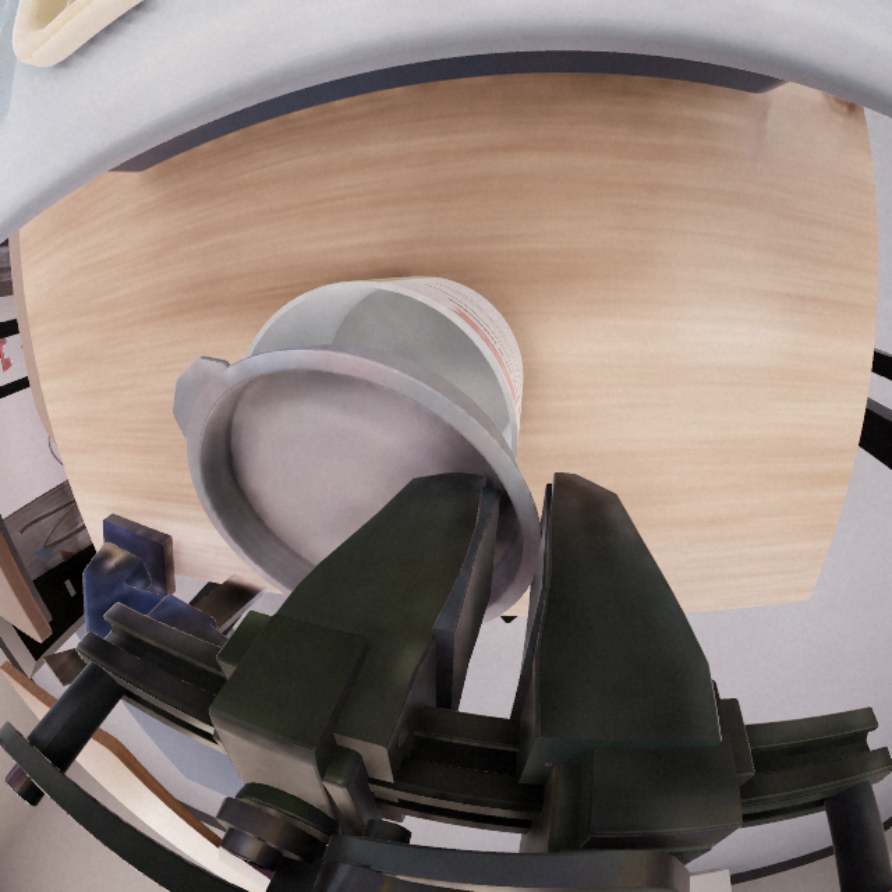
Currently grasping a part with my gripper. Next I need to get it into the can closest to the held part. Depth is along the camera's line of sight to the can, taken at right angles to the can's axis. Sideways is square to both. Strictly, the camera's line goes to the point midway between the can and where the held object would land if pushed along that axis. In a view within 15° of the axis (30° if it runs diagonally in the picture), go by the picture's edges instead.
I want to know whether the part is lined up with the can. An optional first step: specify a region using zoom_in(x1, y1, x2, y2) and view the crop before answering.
zoom_in(140, 180, 660, 700)
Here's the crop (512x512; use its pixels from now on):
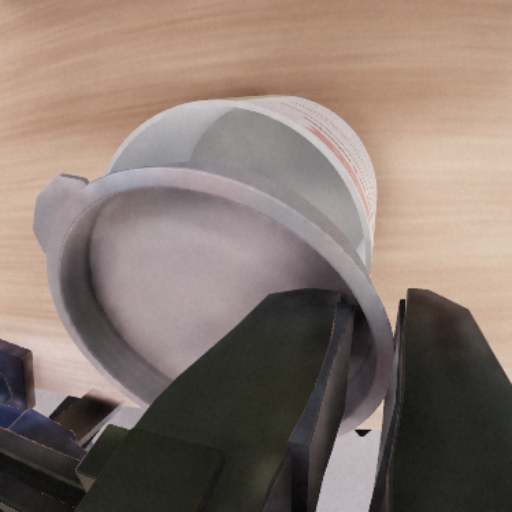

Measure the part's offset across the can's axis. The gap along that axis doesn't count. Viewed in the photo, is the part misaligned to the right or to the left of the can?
Right

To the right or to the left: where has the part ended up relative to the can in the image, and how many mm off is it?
To the right, 7.3 mm

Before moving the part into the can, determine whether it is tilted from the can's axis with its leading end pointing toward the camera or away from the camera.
toward

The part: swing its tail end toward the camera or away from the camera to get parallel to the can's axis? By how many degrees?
11° toward

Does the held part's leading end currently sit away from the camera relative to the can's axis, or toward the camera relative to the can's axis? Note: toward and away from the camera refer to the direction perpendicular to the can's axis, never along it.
away
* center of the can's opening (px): (218, 253)
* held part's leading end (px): (222, 306)
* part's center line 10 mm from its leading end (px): (203, 342)
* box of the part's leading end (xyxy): [91, 161, 377, 404]
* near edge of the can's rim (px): (312, 141)
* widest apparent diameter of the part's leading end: 306 px
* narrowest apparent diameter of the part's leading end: 218 px
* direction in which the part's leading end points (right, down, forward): [0.21, -0.57, 0.80]
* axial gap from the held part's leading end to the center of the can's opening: 10.3 mm
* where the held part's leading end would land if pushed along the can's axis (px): (238, 284)
